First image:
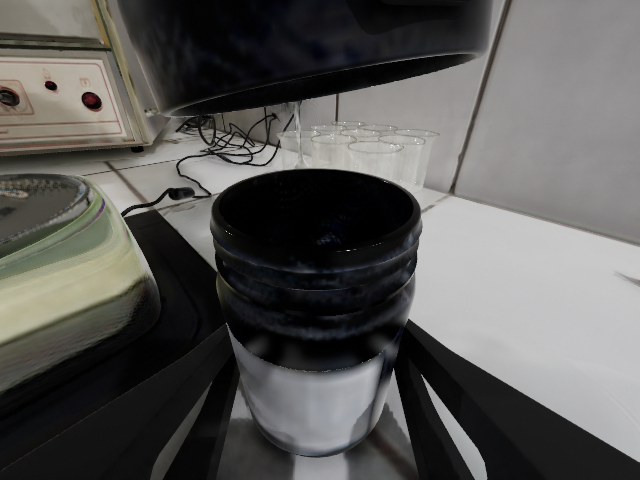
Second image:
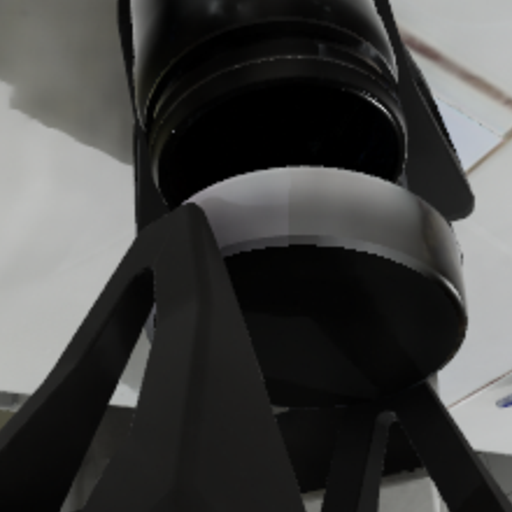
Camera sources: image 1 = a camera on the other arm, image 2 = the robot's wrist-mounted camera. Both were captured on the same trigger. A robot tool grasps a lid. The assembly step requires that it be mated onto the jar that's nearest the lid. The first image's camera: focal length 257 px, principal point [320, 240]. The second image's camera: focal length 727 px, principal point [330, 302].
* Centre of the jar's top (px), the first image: [316, 195]
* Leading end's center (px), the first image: [317, 91]
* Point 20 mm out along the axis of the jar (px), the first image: [316, 119]
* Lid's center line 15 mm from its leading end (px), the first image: [304, 6]
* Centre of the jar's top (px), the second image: [285, 175]
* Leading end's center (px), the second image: [307, 273]
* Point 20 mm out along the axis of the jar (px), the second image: [299, 244]
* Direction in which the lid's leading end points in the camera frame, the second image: [-0.01, -0.82, 0.57]
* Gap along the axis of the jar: 26 mm
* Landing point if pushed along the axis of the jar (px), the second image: [288, 182]
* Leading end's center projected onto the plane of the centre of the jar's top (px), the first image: [317, 199]

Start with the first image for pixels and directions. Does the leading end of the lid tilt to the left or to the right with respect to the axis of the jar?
Right

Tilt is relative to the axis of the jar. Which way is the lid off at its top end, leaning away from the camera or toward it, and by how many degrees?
Away from the camera, 5°

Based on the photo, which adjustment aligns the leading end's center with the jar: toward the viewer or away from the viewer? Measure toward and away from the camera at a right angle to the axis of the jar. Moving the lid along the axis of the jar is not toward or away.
Away

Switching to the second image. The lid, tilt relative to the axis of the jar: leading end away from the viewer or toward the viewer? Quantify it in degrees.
Away, 5°

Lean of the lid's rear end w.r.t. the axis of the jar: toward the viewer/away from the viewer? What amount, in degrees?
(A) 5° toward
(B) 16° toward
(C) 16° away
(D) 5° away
A
